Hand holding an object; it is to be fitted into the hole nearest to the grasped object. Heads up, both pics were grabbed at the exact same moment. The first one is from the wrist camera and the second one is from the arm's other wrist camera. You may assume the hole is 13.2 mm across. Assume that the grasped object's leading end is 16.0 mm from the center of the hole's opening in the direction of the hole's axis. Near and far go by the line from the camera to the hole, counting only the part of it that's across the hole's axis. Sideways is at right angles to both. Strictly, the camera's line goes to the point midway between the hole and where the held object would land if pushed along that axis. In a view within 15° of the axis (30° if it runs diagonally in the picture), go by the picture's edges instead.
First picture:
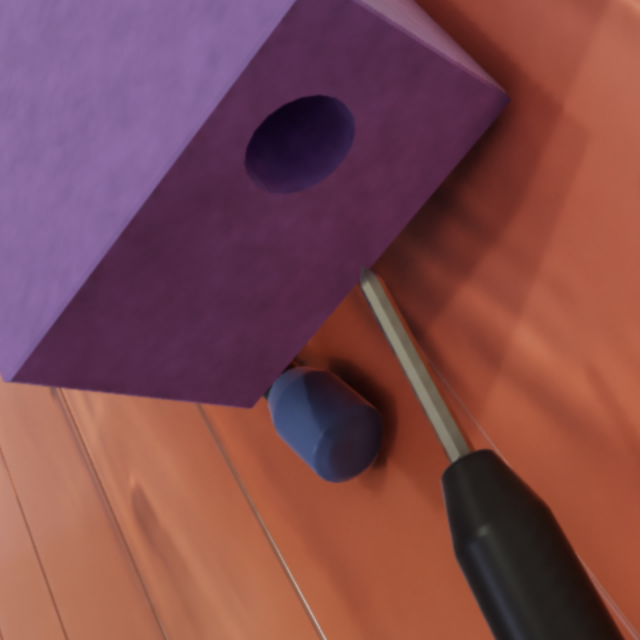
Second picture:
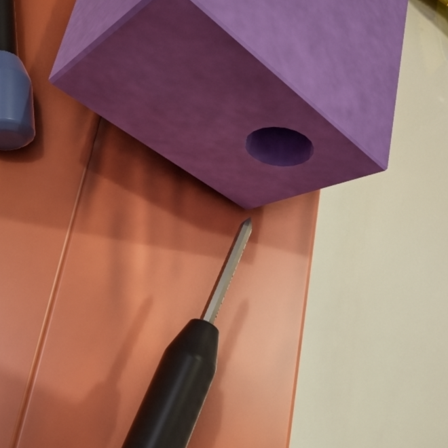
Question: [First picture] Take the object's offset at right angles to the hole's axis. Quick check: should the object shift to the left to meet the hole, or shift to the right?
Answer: It should shift to the right.

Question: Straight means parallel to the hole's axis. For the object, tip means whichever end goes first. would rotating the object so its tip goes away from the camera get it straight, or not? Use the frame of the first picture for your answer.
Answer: yes

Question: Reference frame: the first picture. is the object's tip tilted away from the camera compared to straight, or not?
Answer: no

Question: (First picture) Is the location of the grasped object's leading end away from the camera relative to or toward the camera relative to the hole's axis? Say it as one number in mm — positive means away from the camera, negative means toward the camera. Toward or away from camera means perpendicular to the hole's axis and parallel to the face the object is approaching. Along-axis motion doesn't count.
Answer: 1.9
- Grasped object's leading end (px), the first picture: (361, 265)
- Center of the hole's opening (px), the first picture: (301, 146)
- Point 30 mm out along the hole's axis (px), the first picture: (448, 342)
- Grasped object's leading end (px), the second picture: (250, 216)
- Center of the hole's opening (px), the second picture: (278, 147)
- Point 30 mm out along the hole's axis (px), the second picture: (250, 293)
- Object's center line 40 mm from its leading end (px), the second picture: (164, 422)
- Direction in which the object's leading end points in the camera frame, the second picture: [0.40, -0.86, 0.32]
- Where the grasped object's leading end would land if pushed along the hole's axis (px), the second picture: (265, 141)
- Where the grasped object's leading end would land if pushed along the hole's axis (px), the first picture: (291, 168)
